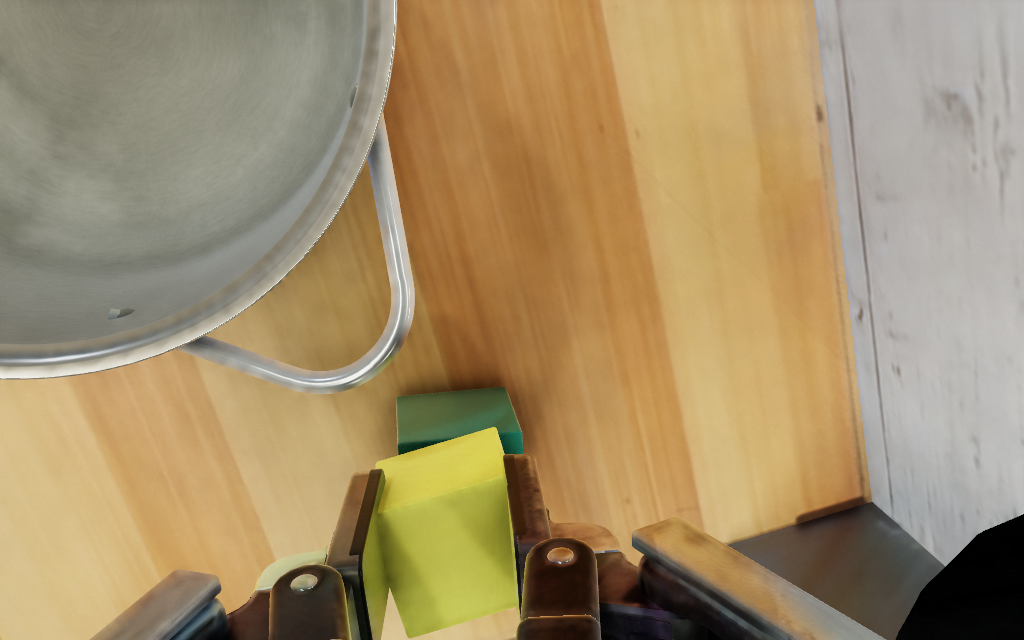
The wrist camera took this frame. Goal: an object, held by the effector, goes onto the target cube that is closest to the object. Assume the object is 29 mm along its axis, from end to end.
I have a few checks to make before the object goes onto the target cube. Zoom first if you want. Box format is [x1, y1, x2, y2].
[350, 360, 600, 610]
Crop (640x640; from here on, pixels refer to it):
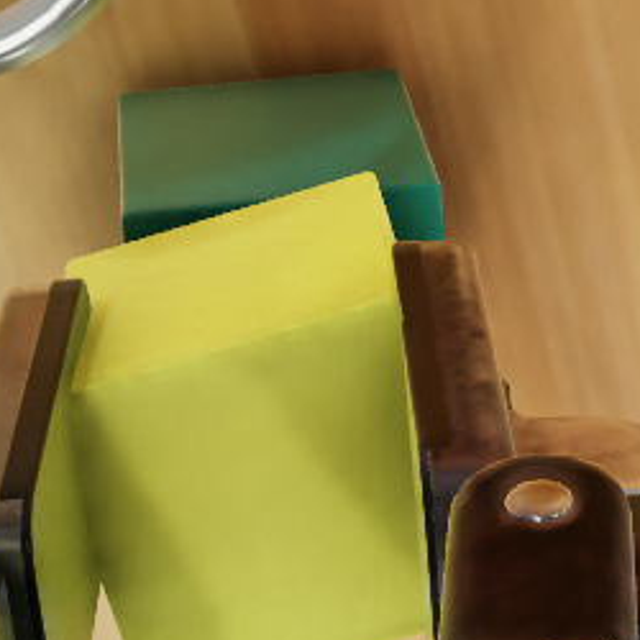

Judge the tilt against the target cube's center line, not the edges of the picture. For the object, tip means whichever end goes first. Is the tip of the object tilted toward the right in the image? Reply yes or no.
yes

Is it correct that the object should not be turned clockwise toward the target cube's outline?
No

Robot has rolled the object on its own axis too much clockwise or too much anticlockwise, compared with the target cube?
anticlockwise

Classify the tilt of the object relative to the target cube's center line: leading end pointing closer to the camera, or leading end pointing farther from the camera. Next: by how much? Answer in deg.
Farther, 5.6°

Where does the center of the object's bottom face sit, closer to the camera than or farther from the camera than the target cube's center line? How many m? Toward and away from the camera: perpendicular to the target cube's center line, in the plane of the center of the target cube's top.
Closer, 0.001 m

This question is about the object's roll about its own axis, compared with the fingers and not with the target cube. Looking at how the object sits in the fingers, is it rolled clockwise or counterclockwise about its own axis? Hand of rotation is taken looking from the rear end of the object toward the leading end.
Counterclockwise
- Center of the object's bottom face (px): (265, 354)
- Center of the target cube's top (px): (292, 342)
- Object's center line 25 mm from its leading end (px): (268, 485)
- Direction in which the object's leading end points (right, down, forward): [-0.08, -0.22, 0.97]
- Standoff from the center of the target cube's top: 0.003 m
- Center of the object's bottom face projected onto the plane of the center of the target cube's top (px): (263, 339)
